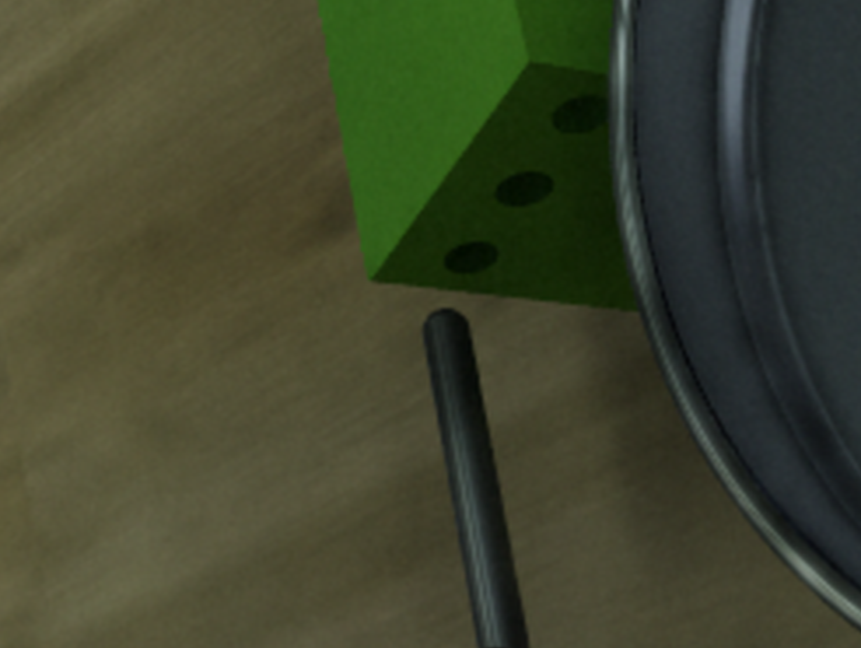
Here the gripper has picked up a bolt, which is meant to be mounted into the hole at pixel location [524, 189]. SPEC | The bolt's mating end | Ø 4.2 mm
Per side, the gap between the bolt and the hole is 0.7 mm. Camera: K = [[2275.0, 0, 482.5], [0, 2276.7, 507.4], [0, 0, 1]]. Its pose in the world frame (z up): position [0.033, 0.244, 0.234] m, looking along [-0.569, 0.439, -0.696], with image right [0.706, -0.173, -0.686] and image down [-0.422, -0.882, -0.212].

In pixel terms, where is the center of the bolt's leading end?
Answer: [443, 317]

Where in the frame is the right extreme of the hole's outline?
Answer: [554, 183]

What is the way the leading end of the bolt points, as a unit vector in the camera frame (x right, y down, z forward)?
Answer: [-0.16, -0.89, 0.43]

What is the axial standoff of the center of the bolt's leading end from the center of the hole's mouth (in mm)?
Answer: 14.1 mm

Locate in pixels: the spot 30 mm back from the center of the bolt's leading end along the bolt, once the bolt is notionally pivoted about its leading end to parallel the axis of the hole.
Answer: [503, 622]

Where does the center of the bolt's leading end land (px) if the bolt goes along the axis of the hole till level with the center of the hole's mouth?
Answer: [418, 187]

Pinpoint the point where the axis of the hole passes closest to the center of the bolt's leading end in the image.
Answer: [552, 317]

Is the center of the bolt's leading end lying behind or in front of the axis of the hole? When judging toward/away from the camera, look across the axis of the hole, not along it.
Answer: in front

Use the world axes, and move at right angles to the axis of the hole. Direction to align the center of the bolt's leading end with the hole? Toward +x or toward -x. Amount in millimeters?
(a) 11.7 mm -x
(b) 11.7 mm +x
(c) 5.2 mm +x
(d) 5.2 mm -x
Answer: c

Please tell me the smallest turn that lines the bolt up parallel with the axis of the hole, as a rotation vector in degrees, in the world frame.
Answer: [0, 0, 1]

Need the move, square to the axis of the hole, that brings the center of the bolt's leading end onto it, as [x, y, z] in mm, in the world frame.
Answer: [5.2, 0.0, -9.0]
